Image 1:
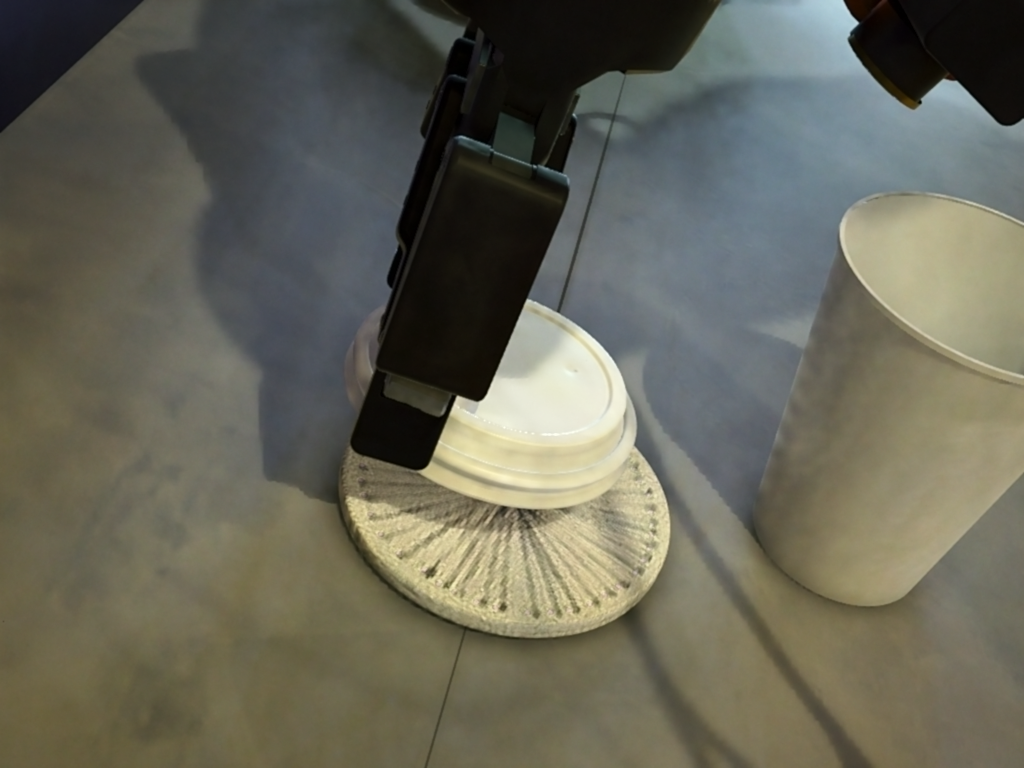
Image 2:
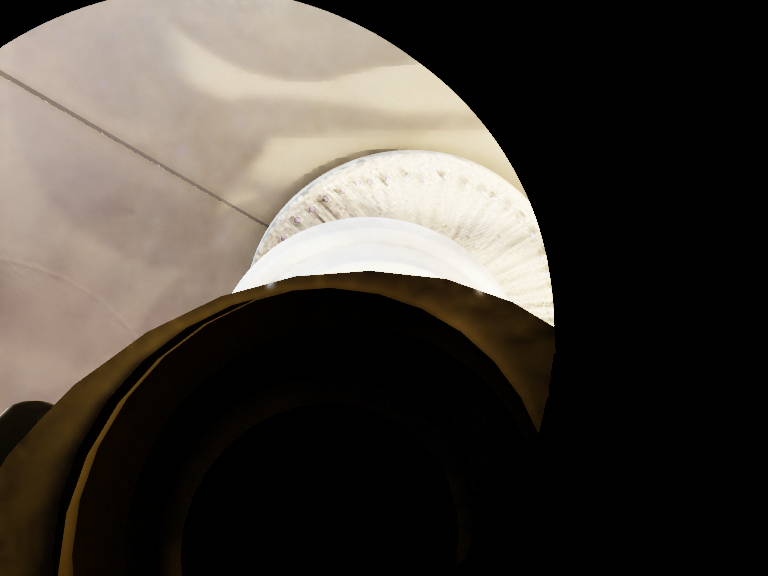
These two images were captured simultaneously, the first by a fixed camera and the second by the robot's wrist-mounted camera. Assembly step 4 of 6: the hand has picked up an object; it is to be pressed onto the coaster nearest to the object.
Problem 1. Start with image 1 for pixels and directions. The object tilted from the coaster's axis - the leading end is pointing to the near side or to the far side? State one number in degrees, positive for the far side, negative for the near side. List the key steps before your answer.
If it were straight, the object would be seen about 49° from end-on
It's seen about 55° from end-on
Its tail end leans 55 - 49 = 6° to the far side, so its leading end points to the near side
Answer: -6
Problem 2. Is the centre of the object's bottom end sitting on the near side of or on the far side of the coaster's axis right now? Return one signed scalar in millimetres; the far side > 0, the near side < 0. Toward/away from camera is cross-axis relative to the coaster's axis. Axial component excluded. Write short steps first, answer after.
Image 1: leading end at (489, 403), coaster at (509, 487)
Image 2: leading end at (369, 371), coaster at (408, 315)
Let g be the gap along the axis, d the offset away from image 1's camera, and s the offset to the right in image 1
s ≈ -13.6 mm
In image 1 it looks 22.1 mm out along the axis: 0.72 g + 0.69 d + 0.02 s = 22.1
In image 2 it looks 12.3 mm out along the axis: 0.45 g - 0.69 d - 0.57 s = 12.3
Solving: g = 23.0 mm, d = 8.4 mm
Answer: 8.4
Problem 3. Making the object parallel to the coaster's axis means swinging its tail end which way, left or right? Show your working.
Leading end at (489, 403)
10 mm back along its center line: (500, 377)
If it were straight, that would be at (497, 379)
The difference has a component of 2.6 px right
At about 3.36 px/mm, that's 2.6 / 3.36 = 0.8 mm
Its tail end leans asin(0.8 / 10) = 5° that way, so its leading end points left
Answer: left
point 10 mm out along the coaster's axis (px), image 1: (517, 465)
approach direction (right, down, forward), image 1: [-0.24, 0.73, 0.64]
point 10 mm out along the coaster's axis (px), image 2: (412, 329)
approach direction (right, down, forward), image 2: [-0.10, -0.39, 0.92]
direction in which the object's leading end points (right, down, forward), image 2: [-0.05, -0.27, 0.96]
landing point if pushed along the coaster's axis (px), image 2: (363, 335)
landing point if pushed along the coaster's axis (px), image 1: (473, 456)
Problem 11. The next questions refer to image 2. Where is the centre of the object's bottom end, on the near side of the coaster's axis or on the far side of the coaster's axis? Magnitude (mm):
far side, 3.6 mm
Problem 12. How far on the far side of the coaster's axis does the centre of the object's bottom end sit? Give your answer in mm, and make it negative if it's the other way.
3.6
